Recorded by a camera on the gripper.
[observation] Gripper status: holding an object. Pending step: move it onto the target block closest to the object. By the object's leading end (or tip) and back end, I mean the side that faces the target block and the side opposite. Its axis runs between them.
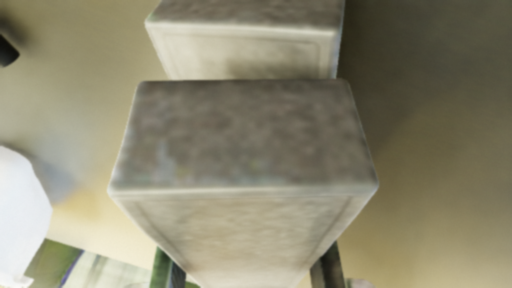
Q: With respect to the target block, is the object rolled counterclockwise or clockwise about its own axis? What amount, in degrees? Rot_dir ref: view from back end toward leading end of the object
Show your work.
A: Across its leading end, its midline runs from (187, 192) to (306, 189)
Matched to the target block, that would run from (188, 194) to (307, 186)
So it's rolled about 7° clockwise
Answer: 7° clockwise
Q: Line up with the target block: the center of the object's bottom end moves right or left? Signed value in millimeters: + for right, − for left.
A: 1.7
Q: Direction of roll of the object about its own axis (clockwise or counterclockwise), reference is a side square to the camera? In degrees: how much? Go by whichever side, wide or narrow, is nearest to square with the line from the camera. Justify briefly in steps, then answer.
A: Across its leading end, its midline runs from (187, 192) to (306, 189)
Square to the camera, that would run from (186, 191) to (306, 189)
So it's rolled about 0°
Answer: 0°
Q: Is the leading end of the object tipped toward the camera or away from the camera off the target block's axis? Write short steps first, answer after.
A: If it were straight, the object would be seen about 67° from end-on
It's seen about 65° from end-on
Its back end leans 67 - 65 = 2° toward the camera, so its leading end points away from the camera
Answer: Away
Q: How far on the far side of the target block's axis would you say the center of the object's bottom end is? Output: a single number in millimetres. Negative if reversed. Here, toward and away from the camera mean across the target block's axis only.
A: 7.2
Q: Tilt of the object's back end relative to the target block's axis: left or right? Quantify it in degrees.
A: 15° right
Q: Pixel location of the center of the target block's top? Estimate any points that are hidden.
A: (258, 163)
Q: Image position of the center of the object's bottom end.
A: (247, 190)
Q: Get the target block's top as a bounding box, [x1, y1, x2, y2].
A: [138, 18, 345, 227]
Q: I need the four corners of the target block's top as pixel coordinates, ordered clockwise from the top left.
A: (138, 18), (345, 28), (311, 227), (228, 210)
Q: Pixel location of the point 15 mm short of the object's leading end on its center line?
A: (247, 226)
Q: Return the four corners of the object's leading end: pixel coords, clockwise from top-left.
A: (136, 76), (348, 74), (289, 234), (206, 236)
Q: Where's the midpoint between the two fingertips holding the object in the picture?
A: (247, 206)
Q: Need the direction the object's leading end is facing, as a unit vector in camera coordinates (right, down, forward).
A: [-0.03, -0.83, 0.56]
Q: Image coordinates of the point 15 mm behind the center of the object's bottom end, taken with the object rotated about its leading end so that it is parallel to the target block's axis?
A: (237, 225)
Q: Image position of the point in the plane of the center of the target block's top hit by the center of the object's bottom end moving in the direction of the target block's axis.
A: (252, 170)
